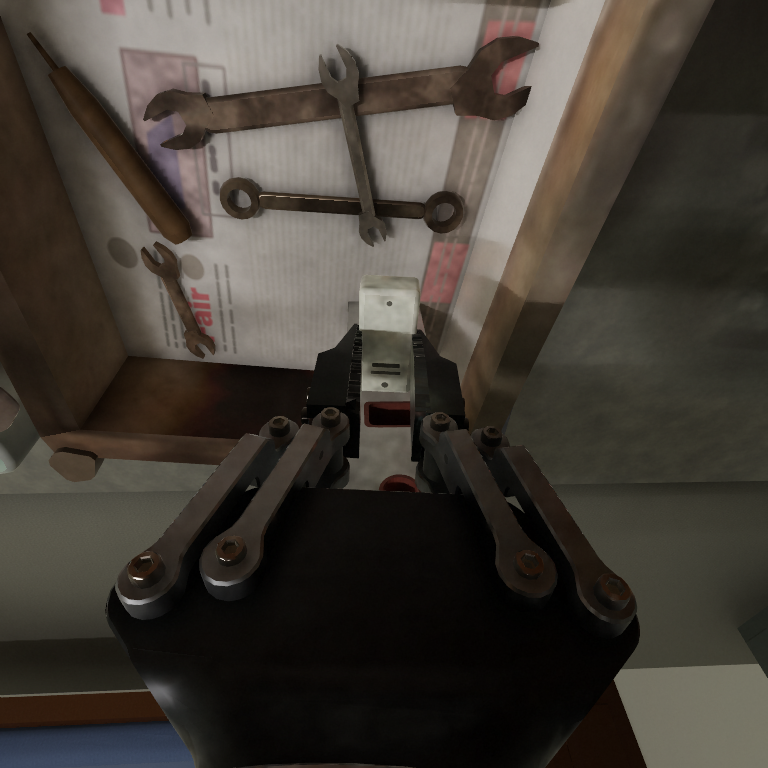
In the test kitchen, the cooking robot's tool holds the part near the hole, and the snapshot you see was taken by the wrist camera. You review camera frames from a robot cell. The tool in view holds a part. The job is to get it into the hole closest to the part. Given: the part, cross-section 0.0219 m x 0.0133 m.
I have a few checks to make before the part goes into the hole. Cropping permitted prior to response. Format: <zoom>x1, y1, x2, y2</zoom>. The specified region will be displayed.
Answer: <zoom>270, 260, 500, 490</zoom>
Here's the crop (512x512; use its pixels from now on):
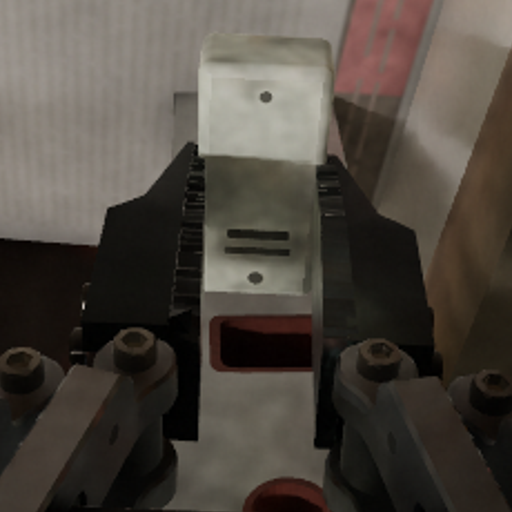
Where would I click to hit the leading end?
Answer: (255, 275)
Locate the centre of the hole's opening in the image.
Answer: (274, 342)
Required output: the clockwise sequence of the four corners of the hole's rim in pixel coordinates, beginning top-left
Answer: (219, 319), (325, 318), (332, 367), (220, 368)
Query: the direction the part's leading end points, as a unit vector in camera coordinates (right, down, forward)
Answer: [-0.04, 0.77, 0.64]
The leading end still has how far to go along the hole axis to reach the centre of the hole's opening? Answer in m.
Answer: 0.0236 m
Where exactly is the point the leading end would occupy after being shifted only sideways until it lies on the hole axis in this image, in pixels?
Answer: (280, 257)
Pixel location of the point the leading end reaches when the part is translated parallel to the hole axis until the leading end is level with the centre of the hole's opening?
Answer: (250, 361)
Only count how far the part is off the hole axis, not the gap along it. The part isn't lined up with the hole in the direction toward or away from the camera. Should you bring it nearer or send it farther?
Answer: Farther
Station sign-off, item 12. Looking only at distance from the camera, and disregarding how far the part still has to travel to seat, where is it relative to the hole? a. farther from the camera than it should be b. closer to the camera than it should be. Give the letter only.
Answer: b
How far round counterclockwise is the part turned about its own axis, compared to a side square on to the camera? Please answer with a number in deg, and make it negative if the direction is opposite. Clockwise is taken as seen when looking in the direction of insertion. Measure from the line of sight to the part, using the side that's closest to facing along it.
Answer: 1
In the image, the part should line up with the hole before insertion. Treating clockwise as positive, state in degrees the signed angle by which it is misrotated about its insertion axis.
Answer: +4°
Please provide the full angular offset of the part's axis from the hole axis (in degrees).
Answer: 1°
